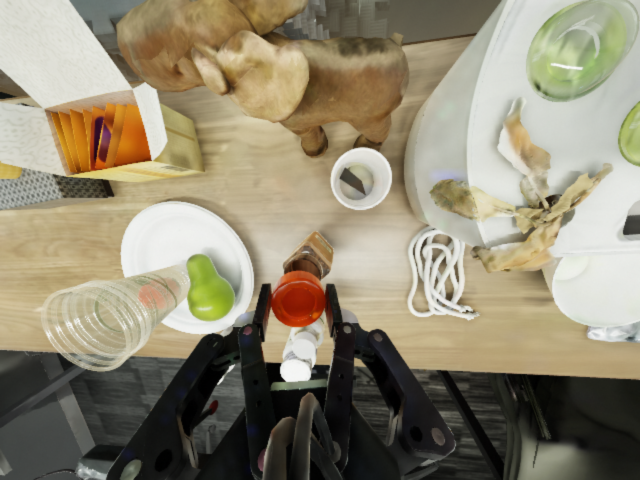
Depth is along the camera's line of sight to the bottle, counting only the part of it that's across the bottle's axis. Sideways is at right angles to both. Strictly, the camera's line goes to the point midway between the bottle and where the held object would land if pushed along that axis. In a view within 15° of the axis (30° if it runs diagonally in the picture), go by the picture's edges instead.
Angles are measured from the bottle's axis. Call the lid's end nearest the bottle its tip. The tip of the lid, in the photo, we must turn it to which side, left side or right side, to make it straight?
right
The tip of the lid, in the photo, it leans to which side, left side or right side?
left
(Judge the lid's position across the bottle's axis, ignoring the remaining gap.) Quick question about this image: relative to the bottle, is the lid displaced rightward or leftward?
It's displaced rightward.
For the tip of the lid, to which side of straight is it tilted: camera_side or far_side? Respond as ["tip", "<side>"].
["tip", "far_side"]
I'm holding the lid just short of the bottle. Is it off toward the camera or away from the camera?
It's off away from the camera.
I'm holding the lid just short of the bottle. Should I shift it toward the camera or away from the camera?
I should shift it toward the camera.
